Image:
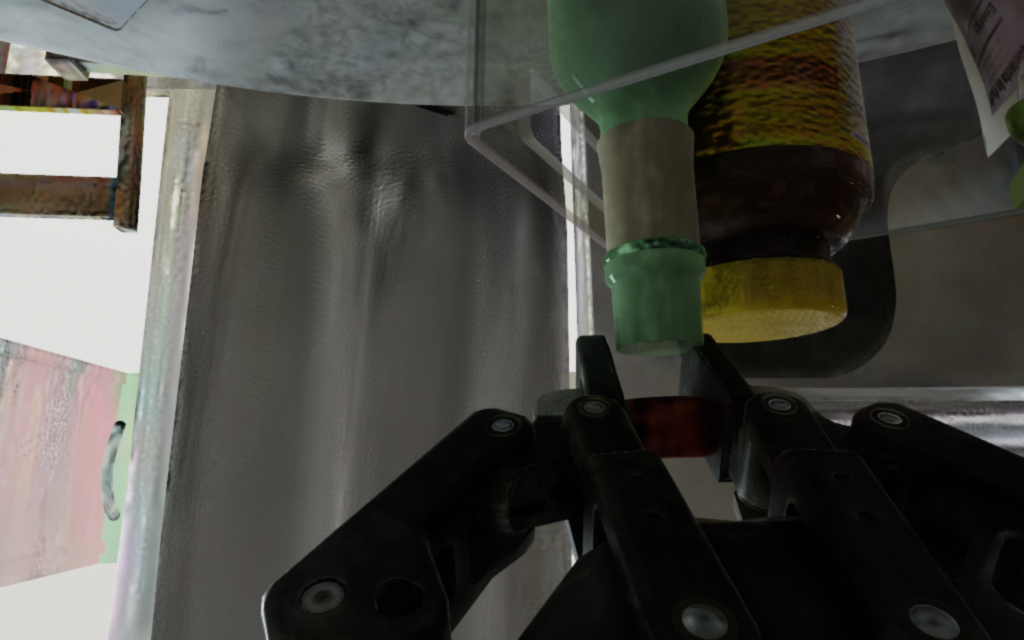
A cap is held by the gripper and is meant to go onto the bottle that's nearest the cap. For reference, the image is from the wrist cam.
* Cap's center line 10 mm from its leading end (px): (657, 444)
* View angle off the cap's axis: 84°
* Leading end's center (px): (654, 401)
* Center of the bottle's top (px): (659, 349)

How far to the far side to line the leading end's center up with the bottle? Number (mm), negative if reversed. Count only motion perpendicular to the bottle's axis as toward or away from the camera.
4.9
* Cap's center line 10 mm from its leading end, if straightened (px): (656, 444)

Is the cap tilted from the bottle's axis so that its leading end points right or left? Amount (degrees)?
Left, 1°
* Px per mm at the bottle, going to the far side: 0.7
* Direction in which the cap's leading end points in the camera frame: [-0.03, -0.97, 0.23]
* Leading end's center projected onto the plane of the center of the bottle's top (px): (650, 345)
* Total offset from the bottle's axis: 5.3 mm
